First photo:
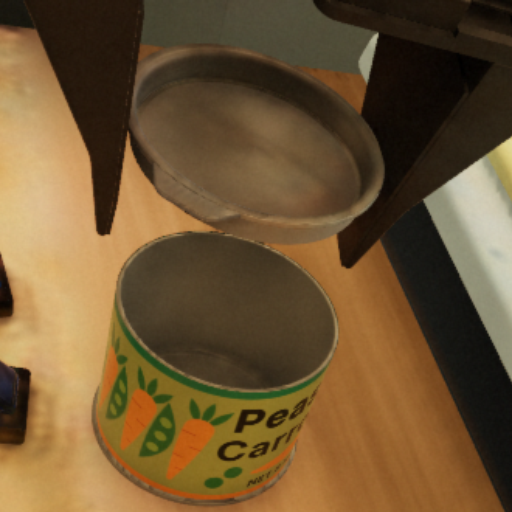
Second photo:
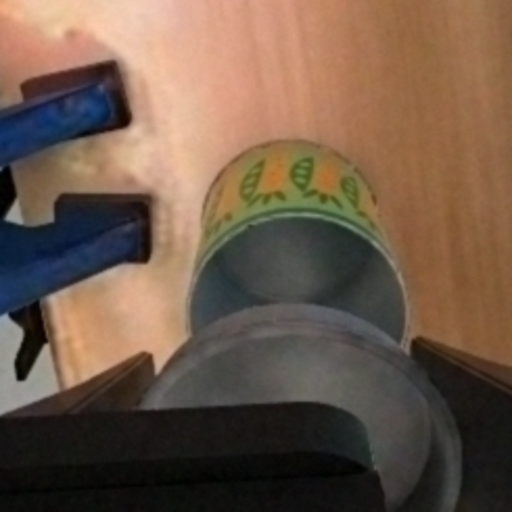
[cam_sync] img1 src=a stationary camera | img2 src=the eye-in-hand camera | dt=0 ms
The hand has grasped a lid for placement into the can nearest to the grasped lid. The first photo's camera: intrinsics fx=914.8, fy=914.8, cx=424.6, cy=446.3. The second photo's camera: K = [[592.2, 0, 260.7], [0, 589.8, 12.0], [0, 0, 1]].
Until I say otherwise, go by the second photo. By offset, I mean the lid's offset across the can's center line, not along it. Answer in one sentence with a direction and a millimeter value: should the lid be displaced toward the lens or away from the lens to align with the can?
It should be displaced 7.1 mm away from the lens.

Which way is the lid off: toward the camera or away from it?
Toward the camera, 7.1 mm.

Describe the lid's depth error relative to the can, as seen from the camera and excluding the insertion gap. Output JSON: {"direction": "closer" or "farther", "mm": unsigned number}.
{"direction": "closer", "mm": 7.1}

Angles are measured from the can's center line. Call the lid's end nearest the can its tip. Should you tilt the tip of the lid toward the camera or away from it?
away

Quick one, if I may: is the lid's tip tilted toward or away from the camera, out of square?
Toward

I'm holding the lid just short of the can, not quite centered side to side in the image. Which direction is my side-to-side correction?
Rightward.
